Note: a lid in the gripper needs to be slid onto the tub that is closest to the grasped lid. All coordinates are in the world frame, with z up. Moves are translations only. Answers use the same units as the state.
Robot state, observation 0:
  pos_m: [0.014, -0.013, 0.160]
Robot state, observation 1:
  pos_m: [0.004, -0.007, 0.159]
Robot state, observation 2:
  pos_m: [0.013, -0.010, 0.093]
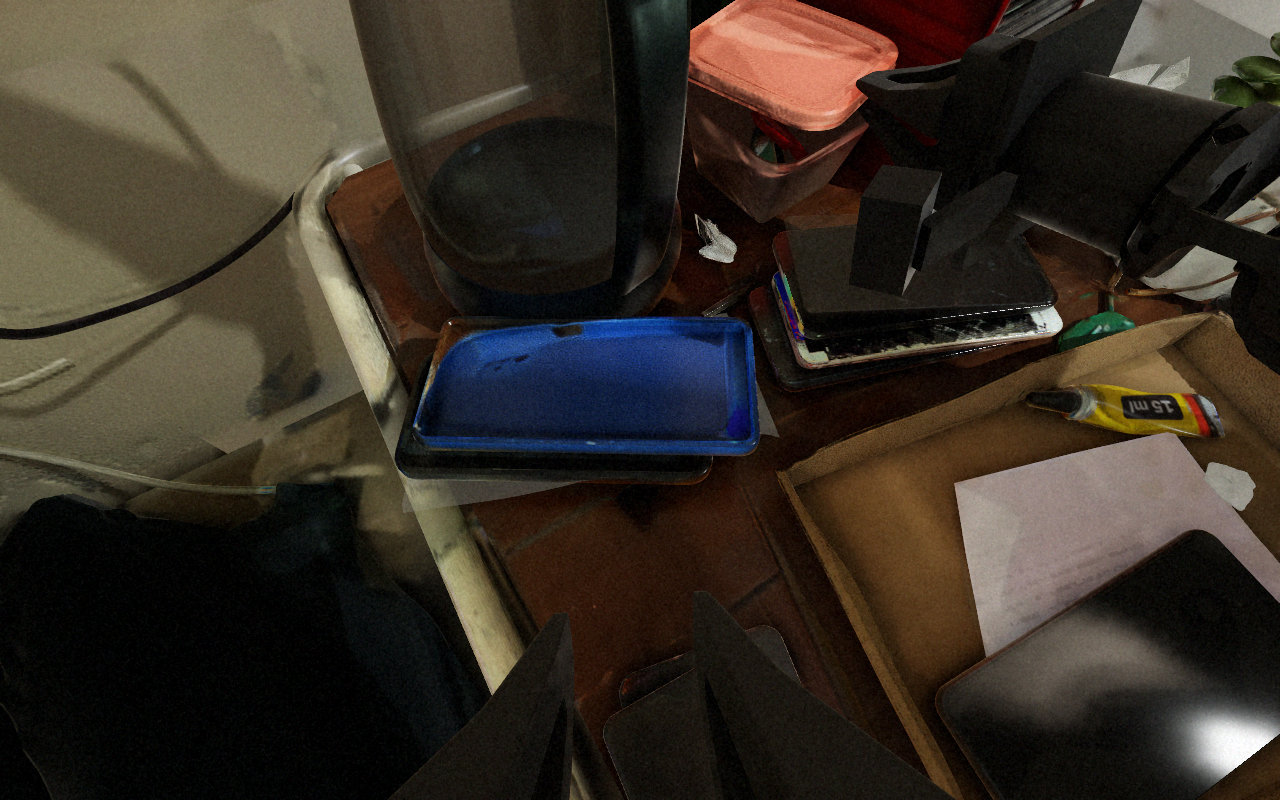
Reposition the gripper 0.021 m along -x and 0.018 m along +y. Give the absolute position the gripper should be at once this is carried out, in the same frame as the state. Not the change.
[-0.008, 0.008, 0.093]
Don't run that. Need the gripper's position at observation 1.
[0.004, -0.007, 0.159]
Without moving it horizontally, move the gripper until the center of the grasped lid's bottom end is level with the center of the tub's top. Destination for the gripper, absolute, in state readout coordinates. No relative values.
[0.013, -0.010, 0.066]
